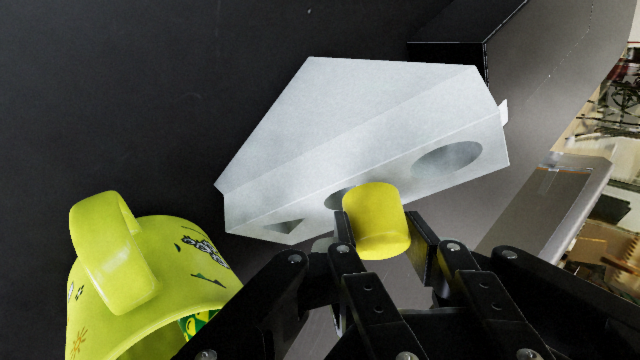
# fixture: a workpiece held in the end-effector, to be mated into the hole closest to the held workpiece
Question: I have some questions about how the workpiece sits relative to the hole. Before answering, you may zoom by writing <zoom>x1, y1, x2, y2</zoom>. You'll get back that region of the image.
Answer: <zoom>310, 100, 480, 270</zoom>
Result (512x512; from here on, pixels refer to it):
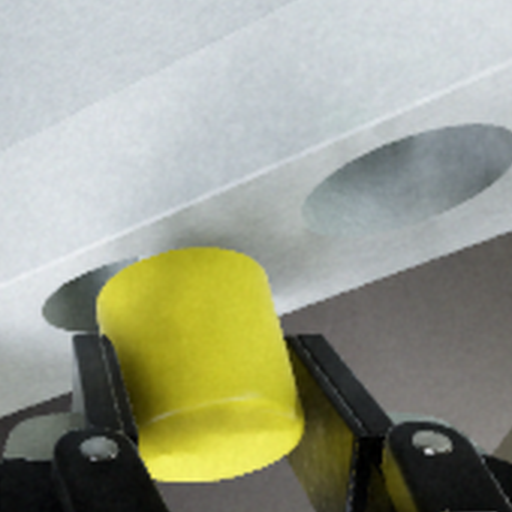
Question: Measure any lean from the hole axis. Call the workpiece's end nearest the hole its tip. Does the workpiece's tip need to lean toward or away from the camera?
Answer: It needs to lean toward the camera.
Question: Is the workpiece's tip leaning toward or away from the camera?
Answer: It's leaning away from the camera.
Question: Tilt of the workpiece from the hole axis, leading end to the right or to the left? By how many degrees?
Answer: 3 degrees right
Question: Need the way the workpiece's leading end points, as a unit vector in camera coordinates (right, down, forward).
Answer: [-0.07, -0.80, 0.60]
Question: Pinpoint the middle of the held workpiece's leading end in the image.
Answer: [181, 297]
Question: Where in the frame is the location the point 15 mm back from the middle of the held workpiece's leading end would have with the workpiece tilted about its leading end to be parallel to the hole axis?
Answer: [202, 375]
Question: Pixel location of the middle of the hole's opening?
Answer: [133, 296]
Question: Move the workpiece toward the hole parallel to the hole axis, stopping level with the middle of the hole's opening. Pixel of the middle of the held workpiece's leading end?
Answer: [176, 277]
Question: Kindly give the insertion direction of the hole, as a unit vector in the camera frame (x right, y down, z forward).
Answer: [-0.17, -0.88, 0.44]
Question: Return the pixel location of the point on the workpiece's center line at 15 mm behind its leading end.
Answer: [196, 369]
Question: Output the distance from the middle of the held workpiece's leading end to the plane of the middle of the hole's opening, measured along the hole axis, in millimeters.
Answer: 4
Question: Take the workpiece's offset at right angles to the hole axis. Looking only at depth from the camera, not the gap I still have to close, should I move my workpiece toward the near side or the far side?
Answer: Toward the far side.
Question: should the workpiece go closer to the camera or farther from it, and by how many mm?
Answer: farther from the camera, 4 mm
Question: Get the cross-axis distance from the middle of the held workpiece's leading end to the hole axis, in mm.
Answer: 9
